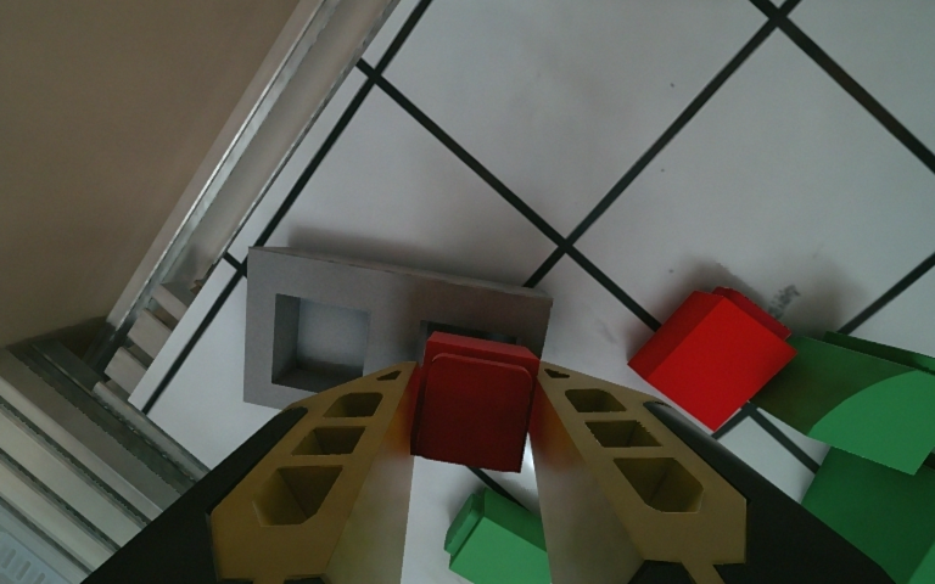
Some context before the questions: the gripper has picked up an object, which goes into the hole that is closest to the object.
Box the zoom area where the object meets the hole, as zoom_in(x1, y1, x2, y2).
zoom_in(360, 220, 620, 480)
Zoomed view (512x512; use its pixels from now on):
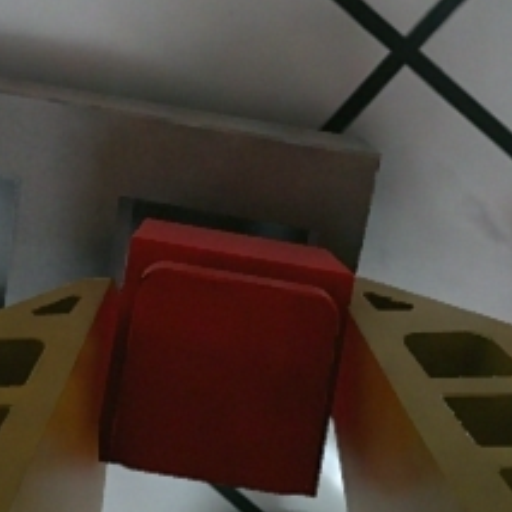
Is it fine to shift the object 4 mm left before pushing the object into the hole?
No. Swing the object's back end 4 degrees left and 10 degrees away from the camera, pivoting on its leading end. Then make that move, and slide it straight in.
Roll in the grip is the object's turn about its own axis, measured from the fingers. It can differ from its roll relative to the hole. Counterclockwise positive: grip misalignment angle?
-10°
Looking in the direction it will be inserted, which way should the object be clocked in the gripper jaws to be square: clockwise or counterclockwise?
Counterclockwise
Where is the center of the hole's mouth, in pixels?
[202, 307]
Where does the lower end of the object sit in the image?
[220, 324]
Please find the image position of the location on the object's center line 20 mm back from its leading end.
[224, 370]
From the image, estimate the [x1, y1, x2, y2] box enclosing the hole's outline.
[94, 195, 319, 416]
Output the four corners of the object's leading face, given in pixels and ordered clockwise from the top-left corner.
[145, 217], [327, 249], [295, 429], [113, 399]
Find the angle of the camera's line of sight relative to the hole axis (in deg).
26 degrees
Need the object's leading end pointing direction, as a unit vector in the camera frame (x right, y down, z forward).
[-0.01, 0.00, 1.00]
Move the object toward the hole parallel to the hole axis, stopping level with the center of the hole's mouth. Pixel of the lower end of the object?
[224, 304]
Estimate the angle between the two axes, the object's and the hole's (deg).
11 degrees
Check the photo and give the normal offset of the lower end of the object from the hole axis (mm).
4 mm
